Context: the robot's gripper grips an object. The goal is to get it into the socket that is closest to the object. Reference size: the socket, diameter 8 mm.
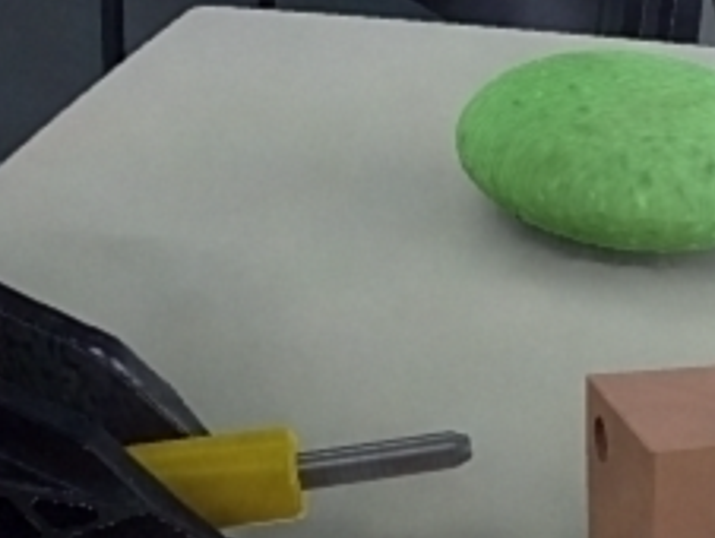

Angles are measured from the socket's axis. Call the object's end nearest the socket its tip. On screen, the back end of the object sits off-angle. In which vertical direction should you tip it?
Up
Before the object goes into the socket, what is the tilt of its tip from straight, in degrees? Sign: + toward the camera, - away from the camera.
+8°
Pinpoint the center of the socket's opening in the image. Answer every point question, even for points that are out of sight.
(600, 439)
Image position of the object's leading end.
(471, 446)
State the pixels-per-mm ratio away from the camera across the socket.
1.5
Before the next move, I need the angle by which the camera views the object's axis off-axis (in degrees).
89°
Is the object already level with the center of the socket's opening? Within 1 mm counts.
no
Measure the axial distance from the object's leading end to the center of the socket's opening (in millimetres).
21.2 mm
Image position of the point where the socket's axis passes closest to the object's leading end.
(471, 449)
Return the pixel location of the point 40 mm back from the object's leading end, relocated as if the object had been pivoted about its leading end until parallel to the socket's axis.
(220, 460)
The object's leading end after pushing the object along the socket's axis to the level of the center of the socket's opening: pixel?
(599, 436)
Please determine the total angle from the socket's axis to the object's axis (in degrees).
9°
